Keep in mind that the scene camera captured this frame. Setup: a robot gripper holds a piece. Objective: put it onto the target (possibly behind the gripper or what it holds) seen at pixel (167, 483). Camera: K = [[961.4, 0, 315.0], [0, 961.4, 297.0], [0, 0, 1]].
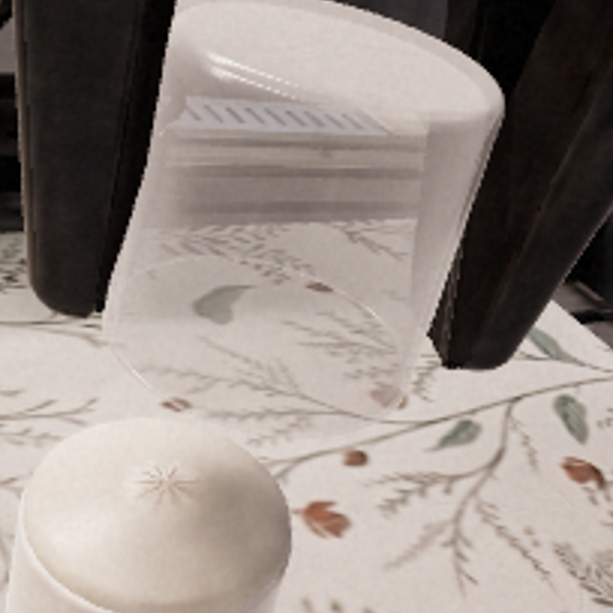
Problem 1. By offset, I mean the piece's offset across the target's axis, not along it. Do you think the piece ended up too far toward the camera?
No
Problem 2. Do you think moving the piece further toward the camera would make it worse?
No
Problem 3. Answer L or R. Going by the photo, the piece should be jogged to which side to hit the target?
L
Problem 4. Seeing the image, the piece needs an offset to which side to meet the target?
The left
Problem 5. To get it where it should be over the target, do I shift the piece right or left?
left
